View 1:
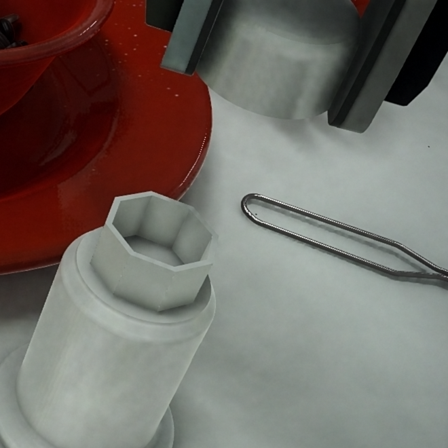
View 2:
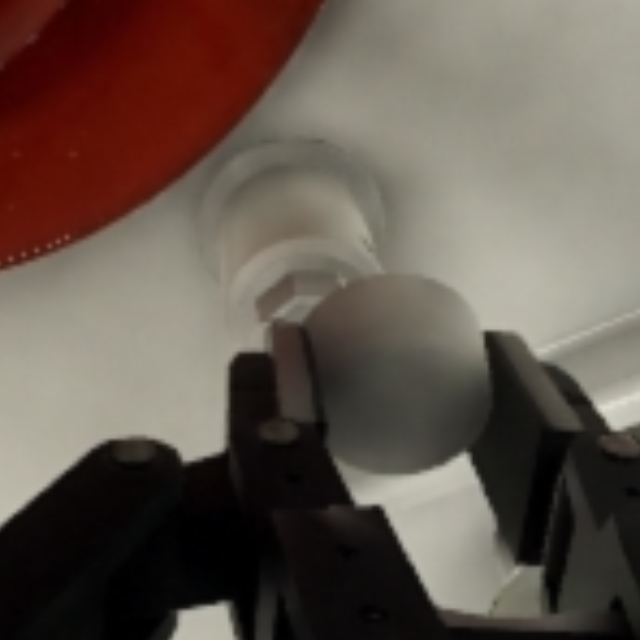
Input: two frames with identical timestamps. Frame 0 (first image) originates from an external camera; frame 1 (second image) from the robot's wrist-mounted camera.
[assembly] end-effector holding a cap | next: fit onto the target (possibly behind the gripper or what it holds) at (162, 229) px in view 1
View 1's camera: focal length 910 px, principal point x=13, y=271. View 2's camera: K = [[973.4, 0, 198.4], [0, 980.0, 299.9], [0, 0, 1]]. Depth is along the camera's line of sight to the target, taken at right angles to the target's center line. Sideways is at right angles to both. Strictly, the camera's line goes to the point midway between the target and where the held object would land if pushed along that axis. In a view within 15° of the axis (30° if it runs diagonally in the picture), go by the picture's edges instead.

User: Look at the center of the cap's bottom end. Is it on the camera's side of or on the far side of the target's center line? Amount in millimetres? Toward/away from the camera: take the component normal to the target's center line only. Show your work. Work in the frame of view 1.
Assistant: View 1: leading end at x=264, y=68, target at x=162, y=229
View 2: leading end at x=387, y=353, target at x=314, y=349
Let g be the gap along the axis, d the offset away from view 1's camera, and s the offset to the right in view 1
s ≈ 5.3 mm
In view 1 it looks 39.1 mm out along the axis: 0.81 g + 0.59 d - 0.01 s = 39.1
In view 2 it looks 3.0 mm out along the axis: 0.51 g - 0.8 d + 0.31 s = 3.0
Solving: g = 33.9 mm, d = 19.9 mm
=> Far side, 19.9 mm
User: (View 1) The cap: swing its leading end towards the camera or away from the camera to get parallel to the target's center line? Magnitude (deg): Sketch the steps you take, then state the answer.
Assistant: Leading end at x=264, y=68
10 mm back along its center line: x=282, y=28
If it were straight, that would be at x=284, y=25
The difference has a component of 2.5 px towards the camera
At about 2.03 px/mm, that's 2.5 / 2.03 = 1.2 mm
Its tail end leans asin(1.2 / 10) = 7° that way, so its leading end points away from the camera
=> Towards, 7°
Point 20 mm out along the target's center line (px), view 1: x=195, y=157
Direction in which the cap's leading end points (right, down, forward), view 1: [-0.16, 0.64, 0.75]
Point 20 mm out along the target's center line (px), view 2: x=325, y=401
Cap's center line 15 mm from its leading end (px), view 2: x=399, y=410
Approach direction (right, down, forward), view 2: [0.00, -0.46, 0.89]
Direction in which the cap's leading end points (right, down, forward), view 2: [0.03, -0.56, 0.83]
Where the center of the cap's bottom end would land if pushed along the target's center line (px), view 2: x=359, y=267
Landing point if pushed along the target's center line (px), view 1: x=205, y=193
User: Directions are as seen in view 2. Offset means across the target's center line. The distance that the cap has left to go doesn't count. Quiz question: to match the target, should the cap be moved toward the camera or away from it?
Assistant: Away from it
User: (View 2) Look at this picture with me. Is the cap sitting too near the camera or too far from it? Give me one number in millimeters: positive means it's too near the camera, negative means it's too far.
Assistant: +15.9 mm
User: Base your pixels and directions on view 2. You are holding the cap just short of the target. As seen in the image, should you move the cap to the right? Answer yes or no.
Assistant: No
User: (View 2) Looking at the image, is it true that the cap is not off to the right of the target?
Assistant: No
